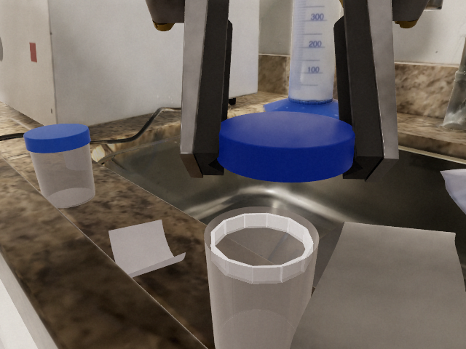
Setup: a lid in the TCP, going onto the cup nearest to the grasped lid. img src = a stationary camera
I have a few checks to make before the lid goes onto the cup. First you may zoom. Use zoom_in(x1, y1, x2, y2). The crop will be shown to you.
zoom_in(140, 99, 390, 349)
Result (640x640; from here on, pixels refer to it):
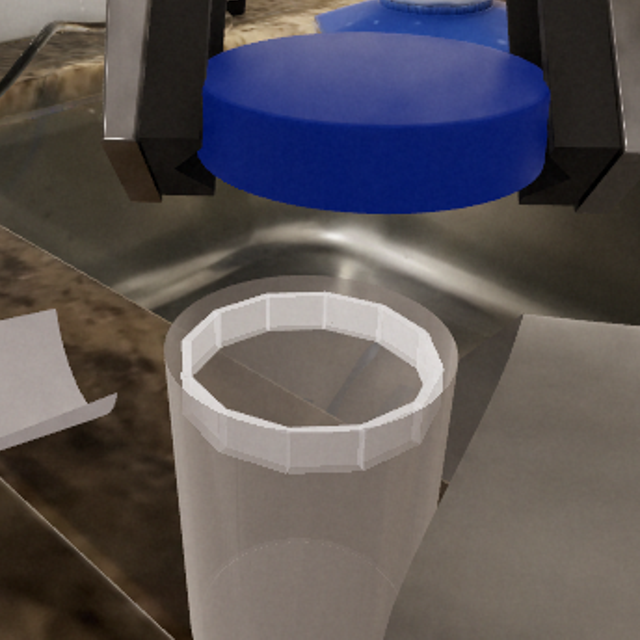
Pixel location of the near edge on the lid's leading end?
[370, 213]
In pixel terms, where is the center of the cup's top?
[309, 353]
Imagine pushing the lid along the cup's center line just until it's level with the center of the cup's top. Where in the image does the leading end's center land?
[357, 363]
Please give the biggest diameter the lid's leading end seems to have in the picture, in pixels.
346 px
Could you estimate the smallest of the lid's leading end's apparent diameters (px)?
118 px
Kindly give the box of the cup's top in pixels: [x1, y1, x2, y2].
[180, 292, 441, 433]
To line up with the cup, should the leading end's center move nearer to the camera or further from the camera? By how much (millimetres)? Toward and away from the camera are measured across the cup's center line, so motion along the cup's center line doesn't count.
further, 2 mm
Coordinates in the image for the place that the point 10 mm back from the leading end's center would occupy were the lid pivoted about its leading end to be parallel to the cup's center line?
[369, 72]
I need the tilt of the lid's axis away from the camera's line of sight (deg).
70.3°
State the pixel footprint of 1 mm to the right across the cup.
6.6
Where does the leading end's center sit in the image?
[366, 144]
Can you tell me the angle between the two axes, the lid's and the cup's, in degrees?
0.4°
